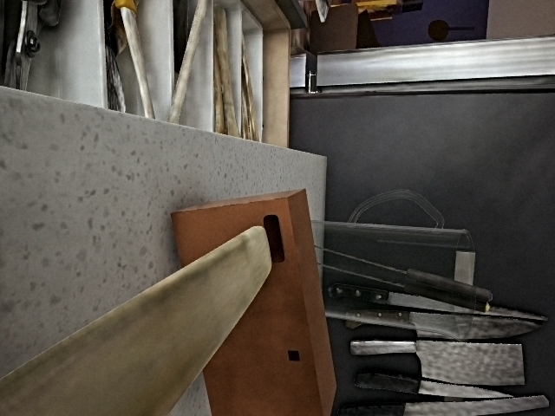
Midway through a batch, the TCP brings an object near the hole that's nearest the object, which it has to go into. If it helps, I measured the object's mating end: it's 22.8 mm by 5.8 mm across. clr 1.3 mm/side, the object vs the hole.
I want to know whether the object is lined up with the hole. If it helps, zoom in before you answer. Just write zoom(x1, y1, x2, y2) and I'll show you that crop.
zoom(130, 130, 320, 320)
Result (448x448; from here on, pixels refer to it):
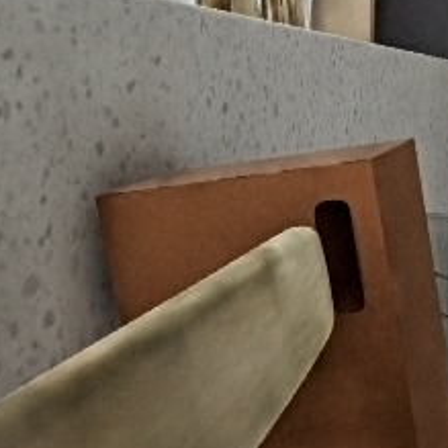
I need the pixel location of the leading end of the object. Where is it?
(316, 274)
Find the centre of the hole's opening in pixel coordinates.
(339, 257)
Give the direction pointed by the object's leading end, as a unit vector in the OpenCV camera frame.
[0.19, -0.11, 0.98]
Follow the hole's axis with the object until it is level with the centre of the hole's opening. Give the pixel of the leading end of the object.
(341, 254)
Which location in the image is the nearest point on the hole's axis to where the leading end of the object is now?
(314, 277)
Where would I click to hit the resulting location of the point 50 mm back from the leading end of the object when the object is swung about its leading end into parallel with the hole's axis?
(196, 370)
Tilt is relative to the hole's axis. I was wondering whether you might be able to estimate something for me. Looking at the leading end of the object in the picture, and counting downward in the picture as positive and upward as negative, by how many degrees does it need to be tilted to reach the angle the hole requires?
-3°
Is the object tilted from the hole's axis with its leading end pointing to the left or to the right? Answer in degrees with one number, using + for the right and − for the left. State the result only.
-7
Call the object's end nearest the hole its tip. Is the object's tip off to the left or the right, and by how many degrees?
The left, 7°
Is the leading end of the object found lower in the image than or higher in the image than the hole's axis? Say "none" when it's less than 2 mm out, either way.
none
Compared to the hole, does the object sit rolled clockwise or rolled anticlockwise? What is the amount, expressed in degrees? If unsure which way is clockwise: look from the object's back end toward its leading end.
anticlockwise, 2°
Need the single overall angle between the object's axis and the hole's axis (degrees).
7°
